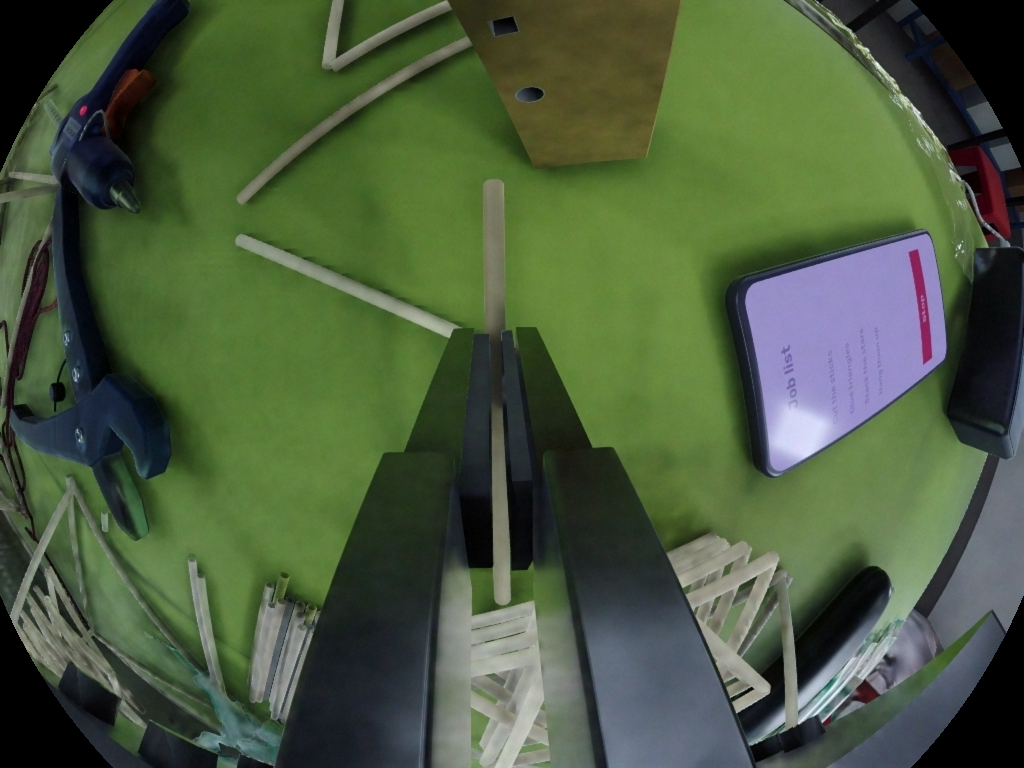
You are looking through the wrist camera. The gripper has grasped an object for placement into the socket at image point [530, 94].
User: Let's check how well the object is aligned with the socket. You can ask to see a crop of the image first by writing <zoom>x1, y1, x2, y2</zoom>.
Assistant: <zoom>330, 40, 620, 330</zoom>
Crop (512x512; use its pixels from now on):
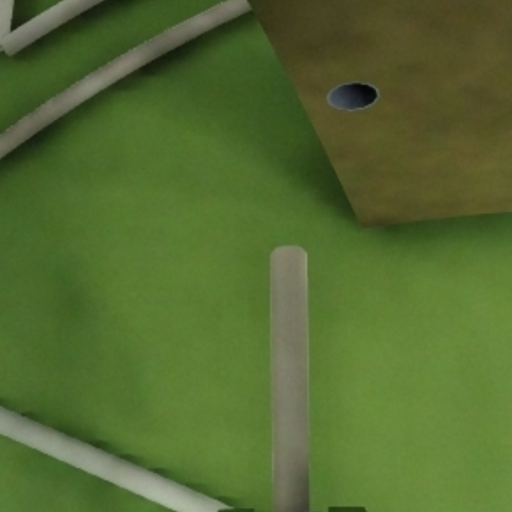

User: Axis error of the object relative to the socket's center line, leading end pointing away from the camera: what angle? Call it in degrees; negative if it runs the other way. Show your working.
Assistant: If it were straight, the object would be seen about 67° from end-on
It's seen about 71° from end-on
Its tail end leans 71 - 67 = 4° further from the camera, so its leading end points nearer to the camera
So: -4

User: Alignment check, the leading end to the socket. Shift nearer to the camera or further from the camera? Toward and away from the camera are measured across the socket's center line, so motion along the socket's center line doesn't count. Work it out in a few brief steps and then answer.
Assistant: Leading end at [288, 249], socket at [353, 96]
Gap along the axis ≈ 18.4 mm
Pushed straight in, it lands at [276, 122]
Its miss has a component of 17.5 px further from the camera
Scale that way ≈ 4.34 px/mm
Offset = 17.5 / 4.34 = 4.0 mm
So: nearer

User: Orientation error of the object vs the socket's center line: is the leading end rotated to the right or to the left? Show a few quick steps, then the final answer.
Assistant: Leading end at [288, 249]
20 mm back along its center line: [290, 417]
If it were straight, that would be at [305, 415]
The difference has a component of 15.7 px to the left
At about 8.95 px/mm, that's 15.7 / 8.95 = 1.8 mm
Its tail end leans asin(1.8 / 20) = 5° that way, so its leading end points to the right
So: right
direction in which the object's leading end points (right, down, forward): [-0.01, -0.98, -0.19]
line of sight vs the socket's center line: 55 deg
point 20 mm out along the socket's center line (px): [373, 240]
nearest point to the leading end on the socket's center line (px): [371, 227]
